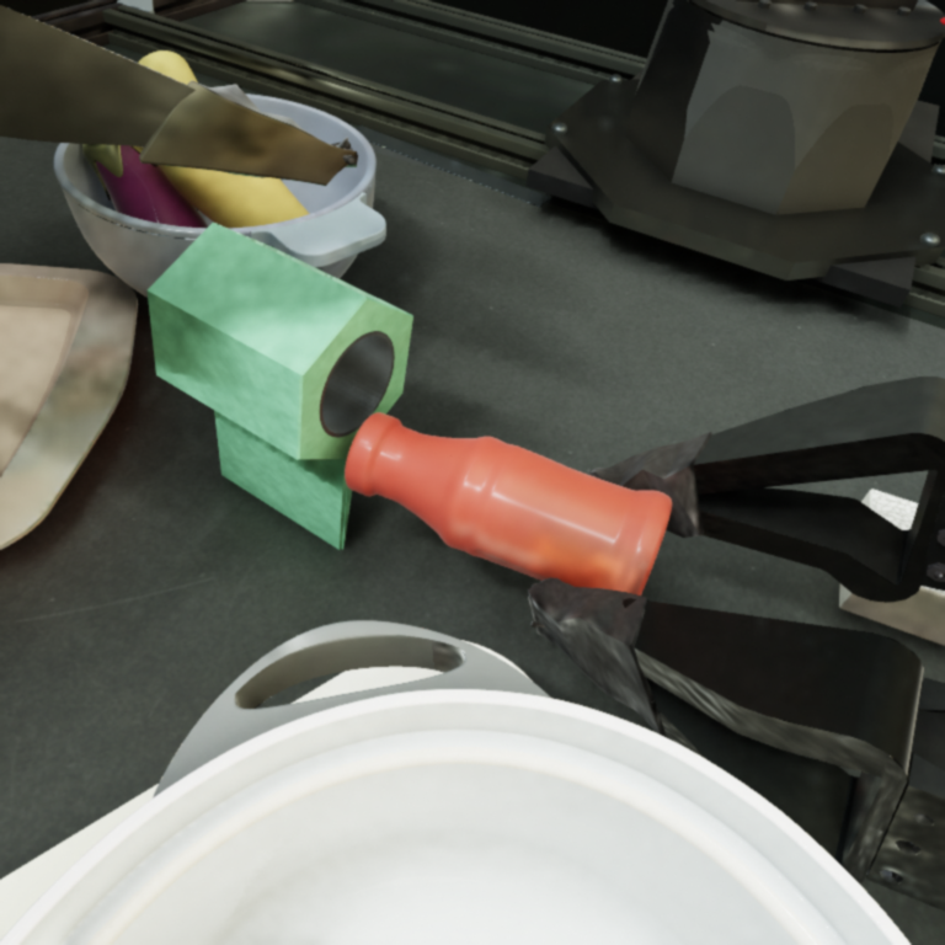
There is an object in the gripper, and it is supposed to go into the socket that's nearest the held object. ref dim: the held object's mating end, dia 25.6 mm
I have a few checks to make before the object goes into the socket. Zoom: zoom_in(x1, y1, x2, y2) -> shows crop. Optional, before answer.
zoom_in(180, 160, 750, 730)
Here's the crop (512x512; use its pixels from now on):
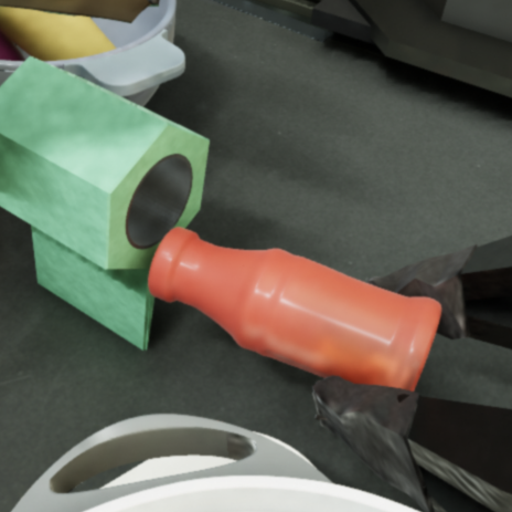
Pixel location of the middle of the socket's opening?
(160, 202)
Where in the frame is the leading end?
(164, 260)
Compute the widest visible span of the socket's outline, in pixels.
96
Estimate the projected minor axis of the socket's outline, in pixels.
48
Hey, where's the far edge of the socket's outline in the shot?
(179, 215)
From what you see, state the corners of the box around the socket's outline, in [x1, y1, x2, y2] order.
[128, 157, 190, 245]
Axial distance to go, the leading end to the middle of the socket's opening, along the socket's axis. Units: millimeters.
8.8 mm
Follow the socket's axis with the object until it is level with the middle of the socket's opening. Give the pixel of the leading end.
(140, 247)
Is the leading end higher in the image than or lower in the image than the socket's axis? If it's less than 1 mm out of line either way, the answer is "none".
lower
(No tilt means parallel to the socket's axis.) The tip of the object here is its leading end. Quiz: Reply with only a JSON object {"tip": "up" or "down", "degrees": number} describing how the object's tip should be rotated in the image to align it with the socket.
{"tip": "up", "degrees": 8}
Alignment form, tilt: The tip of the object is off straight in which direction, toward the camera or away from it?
The tip is off straight by 7° toward the camera.
